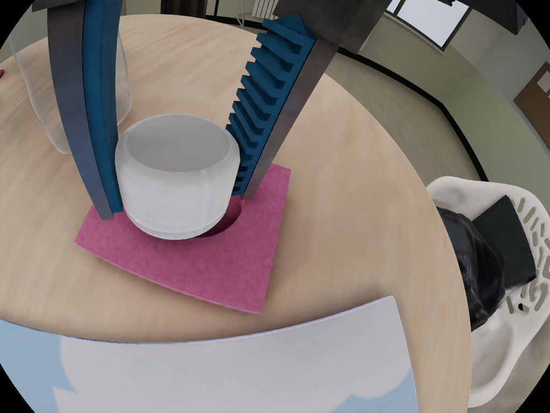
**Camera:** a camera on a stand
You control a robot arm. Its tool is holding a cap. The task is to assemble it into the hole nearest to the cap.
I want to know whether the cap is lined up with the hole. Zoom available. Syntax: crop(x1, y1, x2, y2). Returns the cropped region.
crop(40, 100, 310, 370)
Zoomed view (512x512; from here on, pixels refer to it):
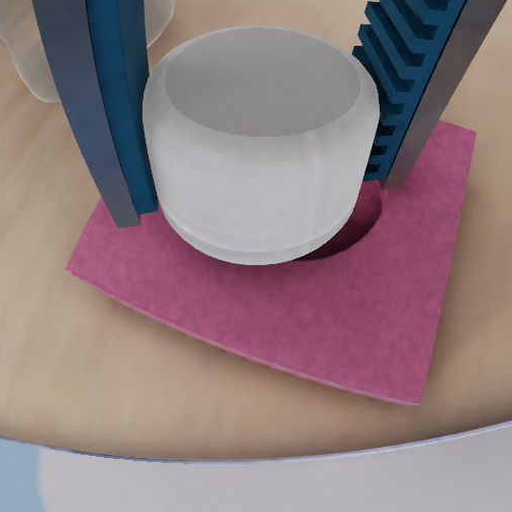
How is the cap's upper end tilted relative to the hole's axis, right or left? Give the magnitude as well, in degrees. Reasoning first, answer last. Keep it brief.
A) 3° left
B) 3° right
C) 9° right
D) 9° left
Bottom at (257, 187)
20 mm back along its center line: (262, 83)
If it were straight, that would be at (238, 106)
The difference has a component of 25.6 px right
At about 7.65 px/mm, that's 25.6 / 7.65 = 3.3 mm
Its upper end leans asin(3.3 / 20) = 9° that way, so its bottom points left
Final answer: C
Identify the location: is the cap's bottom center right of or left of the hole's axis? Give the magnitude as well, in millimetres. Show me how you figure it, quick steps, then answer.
Bottom at (257, 187), hole at (302, 177)
Gap along the axis ≈ 12.5 mm
Pushed straight in, it lands at (267, 219)
Its miss has a component of 42.2 px left
Scale that way ≈ 5.03 px/mm
Offset = 42.2 / 5.03 = 8.4 mm
Final answer: 8.4 mm left
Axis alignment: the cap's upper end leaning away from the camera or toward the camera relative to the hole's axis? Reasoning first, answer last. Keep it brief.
Bottom at (257, 187)
20 mm back along its center line: (262, 83)
If it were straight, that would be at (238, 106)
The difference has a component of 23.2 px away from the camera
At about 5.69 px/mm, that's 23.2 / 5.69 = 4.1 mm
Its upper end leans asin(4.1 / 20) = 12° that way, so its bottom points toward the camera
Final answer: Away
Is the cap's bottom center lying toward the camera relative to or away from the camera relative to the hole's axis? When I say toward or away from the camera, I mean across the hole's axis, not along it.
Toward
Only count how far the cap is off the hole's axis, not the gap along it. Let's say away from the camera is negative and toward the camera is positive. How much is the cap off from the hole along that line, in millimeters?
+7.7 mm
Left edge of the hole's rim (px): (218, 193)
